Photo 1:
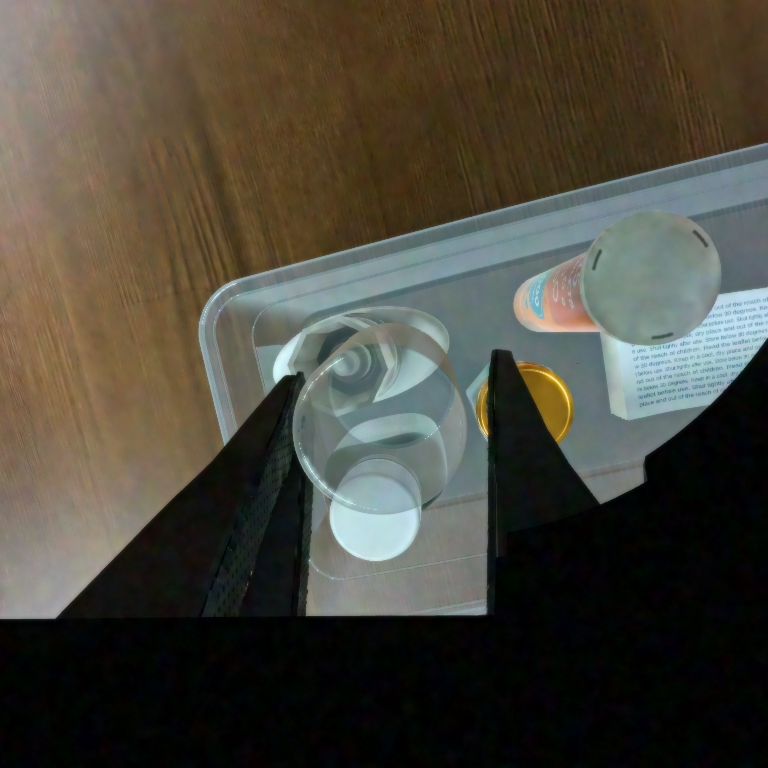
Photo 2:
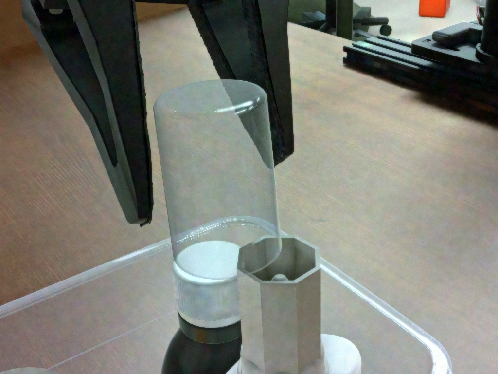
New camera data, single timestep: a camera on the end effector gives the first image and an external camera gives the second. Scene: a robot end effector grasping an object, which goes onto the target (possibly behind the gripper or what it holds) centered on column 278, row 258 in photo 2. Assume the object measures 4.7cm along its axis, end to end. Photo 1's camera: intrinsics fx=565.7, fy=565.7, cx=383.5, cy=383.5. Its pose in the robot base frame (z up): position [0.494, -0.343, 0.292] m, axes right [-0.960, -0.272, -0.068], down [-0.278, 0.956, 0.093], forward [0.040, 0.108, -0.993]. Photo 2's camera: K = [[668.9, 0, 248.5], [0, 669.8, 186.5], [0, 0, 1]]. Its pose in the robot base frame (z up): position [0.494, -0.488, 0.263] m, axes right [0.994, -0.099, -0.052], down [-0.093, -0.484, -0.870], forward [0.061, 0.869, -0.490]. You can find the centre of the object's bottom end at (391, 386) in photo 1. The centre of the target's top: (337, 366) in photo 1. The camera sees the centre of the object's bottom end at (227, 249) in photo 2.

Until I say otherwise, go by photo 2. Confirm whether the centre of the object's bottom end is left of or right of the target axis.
Left
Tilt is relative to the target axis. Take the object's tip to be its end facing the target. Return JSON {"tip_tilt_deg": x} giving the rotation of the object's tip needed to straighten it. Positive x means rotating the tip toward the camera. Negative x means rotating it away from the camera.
{"tip_tilt_deg": -4}
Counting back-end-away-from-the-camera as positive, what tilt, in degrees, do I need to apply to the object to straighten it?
-4 degrees
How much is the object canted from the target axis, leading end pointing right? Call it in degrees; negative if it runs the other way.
+2
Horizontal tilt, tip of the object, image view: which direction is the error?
Right
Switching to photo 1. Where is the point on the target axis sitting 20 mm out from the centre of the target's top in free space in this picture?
(323, 372)
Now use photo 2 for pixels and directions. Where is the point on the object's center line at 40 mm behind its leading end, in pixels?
(212, 119)
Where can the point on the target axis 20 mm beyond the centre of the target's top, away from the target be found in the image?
(276, 199)
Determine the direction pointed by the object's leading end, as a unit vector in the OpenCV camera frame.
[0.09, 0.90, 0.44]
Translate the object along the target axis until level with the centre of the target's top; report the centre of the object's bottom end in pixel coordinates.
(228, 262)
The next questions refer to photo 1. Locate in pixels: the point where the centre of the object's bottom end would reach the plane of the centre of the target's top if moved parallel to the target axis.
(392, 385)
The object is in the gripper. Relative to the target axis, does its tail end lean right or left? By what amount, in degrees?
Right, 1 degree
